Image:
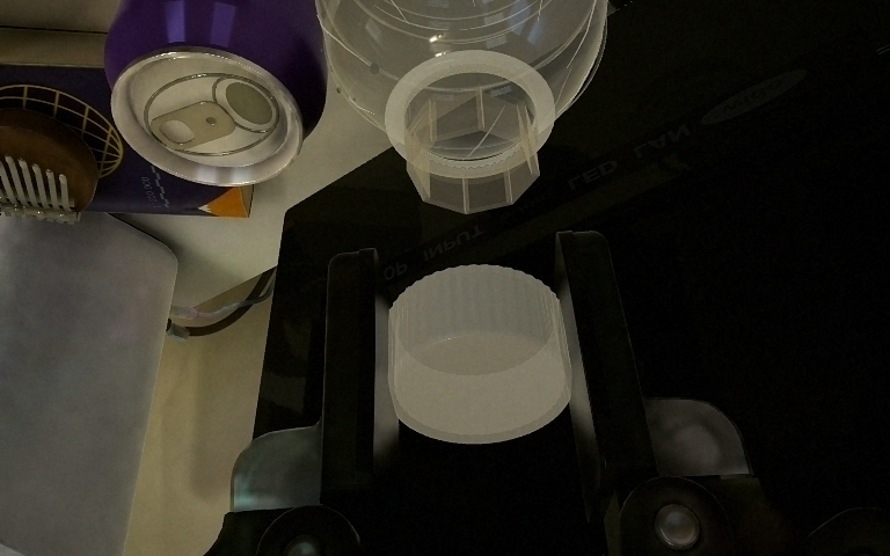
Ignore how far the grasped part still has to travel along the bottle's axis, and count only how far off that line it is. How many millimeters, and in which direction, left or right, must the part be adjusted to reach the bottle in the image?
2 mm, right
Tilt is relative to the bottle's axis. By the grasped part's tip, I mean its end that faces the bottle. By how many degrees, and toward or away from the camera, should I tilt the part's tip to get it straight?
12 degrees, toward the camera.
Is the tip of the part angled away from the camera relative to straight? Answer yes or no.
yes
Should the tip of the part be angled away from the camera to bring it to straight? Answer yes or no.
no
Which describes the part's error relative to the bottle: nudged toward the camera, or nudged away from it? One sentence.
It's nudged away from the camera.
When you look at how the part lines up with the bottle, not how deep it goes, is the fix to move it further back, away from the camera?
No
